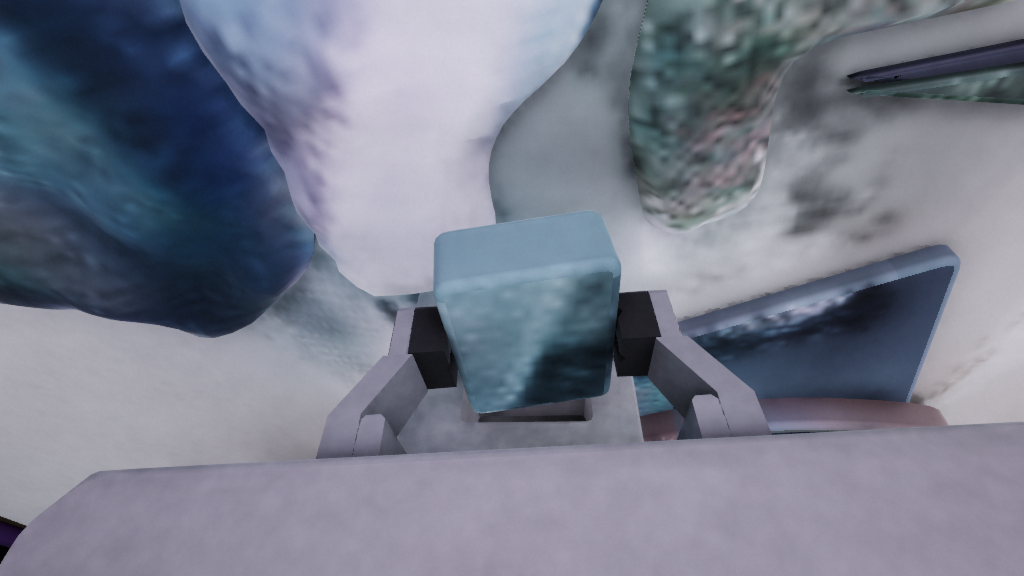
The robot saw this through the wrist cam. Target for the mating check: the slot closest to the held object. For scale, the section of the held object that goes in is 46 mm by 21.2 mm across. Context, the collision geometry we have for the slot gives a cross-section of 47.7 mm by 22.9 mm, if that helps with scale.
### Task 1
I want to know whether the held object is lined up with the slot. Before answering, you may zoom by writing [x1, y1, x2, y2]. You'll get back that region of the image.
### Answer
[360, 190, 710, 540]
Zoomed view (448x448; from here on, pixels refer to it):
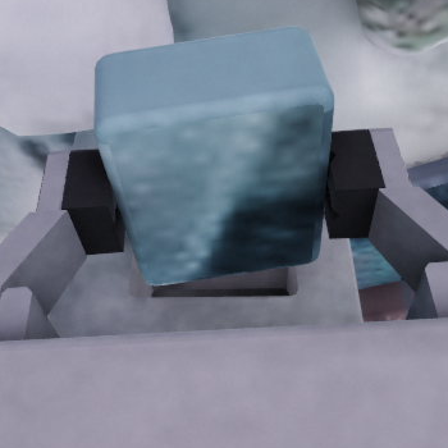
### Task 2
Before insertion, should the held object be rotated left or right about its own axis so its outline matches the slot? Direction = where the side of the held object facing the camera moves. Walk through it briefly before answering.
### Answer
Across its leading end, its midline runs from [146, 254] to [307, 231]
Matched to the slot, that would run from [146, 245] to [309, 240]
So it's rolled about 8° right
=> Left
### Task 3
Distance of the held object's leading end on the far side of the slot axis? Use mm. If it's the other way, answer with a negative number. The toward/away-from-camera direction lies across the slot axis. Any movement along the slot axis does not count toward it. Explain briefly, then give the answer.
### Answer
Leading end at [226, 243], slot at [212, 260]
Gap along the axis ≈ 15.3 mm
Pushed straight in, it lands at [229, 272]
Its miss has a component of 13.6 px closer to the camera
Scale that way ≈ 3.07 px/mm
Offset = 13.6 / 3.07 = 4.4 mm
=> -4.4
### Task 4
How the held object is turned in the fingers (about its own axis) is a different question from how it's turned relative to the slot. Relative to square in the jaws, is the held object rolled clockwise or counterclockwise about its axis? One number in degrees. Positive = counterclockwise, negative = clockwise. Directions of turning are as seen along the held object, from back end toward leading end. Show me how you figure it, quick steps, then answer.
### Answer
Across its leading end, its midline runs from [146, 254] to [307, 231]
Square in the fingers, that would run from [146, 248] to [308, 237]
So it's rolled about 5° counterclockwise
=> 5
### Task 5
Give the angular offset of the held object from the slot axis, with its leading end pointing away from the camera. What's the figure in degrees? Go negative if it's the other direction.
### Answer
1
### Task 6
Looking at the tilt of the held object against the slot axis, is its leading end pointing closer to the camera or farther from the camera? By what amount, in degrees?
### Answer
1 degree farther
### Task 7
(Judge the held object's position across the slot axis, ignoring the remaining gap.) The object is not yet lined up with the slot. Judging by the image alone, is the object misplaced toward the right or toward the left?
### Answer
Toward the right
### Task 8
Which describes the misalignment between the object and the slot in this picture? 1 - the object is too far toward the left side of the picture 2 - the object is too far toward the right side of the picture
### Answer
2
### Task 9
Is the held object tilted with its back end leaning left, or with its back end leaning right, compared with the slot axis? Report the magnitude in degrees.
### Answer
1 degree left
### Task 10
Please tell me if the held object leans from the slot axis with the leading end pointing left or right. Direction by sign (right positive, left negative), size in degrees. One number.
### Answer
1
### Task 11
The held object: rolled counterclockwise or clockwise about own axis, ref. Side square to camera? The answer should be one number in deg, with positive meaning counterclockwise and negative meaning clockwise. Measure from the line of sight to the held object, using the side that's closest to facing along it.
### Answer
1
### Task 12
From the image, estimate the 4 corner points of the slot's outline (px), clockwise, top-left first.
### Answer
[135, 229], [292, 225], [298, 295], [127, 297]
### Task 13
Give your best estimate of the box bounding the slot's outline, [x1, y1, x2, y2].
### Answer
[127, 225, 298, 297]
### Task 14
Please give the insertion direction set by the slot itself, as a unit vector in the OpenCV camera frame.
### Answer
[0.09, 0.69, 0.72]
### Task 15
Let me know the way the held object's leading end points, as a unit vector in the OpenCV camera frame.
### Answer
[0.11, 0.67, 0.73]
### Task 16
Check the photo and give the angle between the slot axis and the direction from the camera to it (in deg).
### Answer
31
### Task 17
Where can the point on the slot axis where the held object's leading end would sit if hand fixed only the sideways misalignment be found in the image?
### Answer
[208, 230]
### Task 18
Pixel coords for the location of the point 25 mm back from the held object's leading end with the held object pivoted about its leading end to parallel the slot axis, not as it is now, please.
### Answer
[221, 185]
